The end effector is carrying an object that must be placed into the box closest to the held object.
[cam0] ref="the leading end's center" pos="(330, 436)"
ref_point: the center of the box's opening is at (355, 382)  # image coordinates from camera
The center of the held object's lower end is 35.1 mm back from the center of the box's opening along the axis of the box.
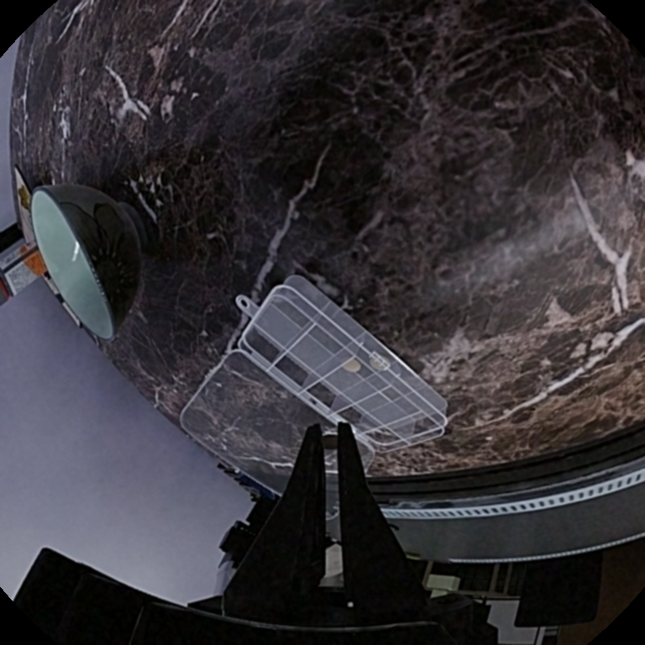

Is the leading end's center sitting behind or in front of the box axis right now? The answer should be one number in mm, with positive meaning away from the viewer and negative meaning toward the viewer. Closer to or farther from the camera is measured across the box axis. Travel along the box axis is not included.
0
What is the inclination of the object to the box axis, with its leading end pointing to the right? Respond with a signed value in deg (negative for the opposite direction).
-22
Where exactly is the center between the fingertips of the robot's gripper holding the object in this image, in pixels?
(329, 430)
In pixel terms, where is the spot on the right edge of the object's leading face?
(343, 437)
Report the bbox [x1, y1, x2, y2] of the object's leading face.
[318, 431, 343, 441]
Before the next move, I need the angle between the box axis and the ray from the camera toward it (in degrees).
52°
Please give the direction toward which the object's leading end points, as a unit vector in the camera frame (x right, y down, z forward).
[0.00, -0.68, 0.73]
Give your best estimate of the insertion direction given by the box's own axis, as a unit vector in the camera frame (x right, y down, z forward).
[0.38, -0.59, 0.71]
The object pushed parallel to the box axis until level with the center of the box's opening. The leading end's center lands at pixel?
(354, 382)
